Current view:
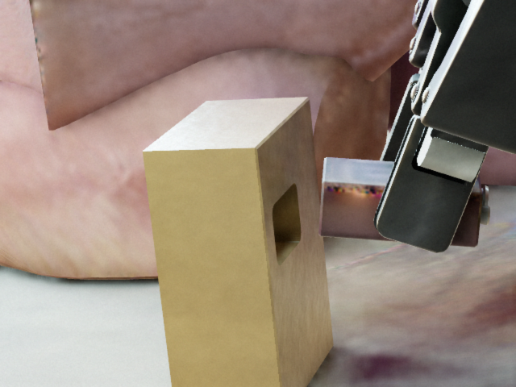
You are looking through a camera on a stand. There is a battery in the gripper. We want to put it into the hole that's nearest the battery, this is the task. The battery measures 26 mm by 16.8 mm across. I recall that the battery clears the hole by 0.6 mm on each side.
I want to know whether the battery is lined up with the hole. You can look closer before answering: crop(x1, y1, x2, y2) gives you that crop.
crop(216, 70, 516, 370)
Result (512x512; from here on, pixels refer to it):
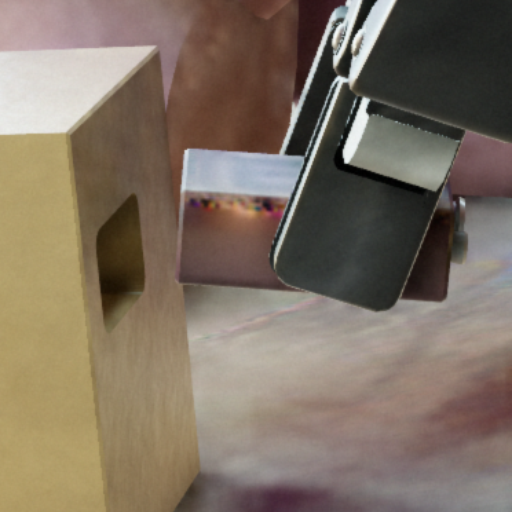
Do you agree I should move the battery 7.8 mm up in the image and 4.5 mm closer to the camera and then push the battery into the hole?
No. That move goes the wrong way. Tilt the battery's back end 5° up in the image and 14° closer to the camera, pivoting on its leading end. Turn it 3° clockwise, as seen from its back end. Shift the battery 7.8 mm down in the image and 4.5 mm closer to the camera. Then push it straight in.
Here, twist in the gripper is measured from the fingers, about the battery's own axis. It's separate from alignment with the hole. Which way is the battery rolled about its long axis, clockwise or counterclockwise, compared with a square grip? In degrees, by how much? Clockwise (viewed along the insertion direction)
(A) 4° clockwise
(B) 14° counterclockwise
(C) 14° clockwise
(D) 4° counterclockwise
A
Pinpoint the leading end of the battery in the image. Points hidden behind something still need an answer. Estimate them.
[179, 214]
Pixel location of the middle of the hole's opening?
[121, 262]
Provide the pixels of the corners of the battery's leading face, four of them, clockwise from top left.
[185, 143], [179, 235], [174, 289], [180, 193]
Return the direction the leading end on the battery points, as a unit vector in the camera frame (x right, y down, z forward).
[-1.00, -0.07, 0.04]
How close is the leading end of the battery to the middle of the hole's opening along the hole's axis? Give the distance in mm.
9.1 mm
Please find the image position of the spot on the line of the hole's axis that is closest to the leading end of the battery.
[173, 261]
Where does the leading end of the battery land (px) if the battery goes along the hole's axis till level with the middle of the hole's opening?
[127, 216]
